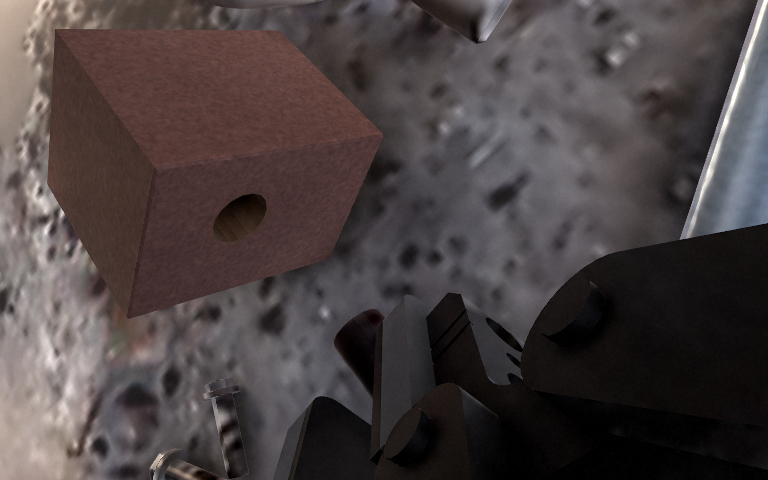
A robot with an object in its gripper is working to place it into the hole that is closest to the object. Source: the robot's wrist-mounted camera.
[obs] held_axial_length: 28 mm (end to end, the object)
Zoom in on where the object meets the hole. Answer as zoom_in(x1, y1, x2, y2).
zoom_in(140, 120, 430, 410)
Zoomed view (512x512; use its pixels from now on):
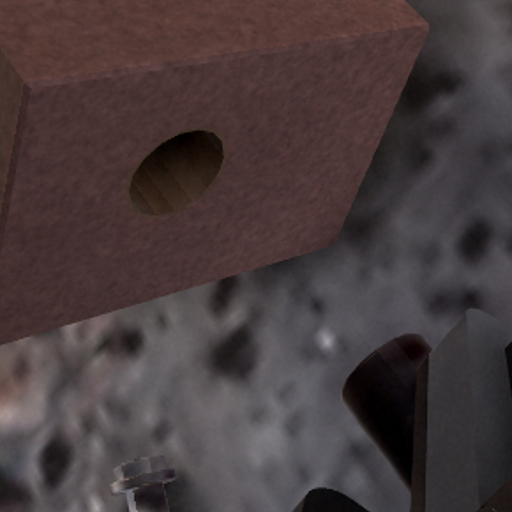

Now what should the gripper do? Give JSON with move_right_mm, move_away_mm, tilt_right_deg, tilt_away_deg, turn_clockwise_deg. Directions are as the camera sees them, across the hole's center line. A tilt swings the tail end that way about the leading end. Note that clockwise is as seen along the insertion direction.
{"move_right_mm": -4.2, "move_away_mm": -4.7, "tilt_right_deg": 1, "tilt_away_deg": -1, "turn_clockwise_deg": 0}
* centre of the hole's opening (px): (177, 173)
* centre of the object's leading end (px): (381, 366)
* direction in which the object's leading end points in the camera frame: [-0.59, -0.69, 0.42]
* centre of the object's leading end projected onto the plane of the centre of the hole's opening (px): (224, 169)
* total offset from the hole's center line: 0.006 m
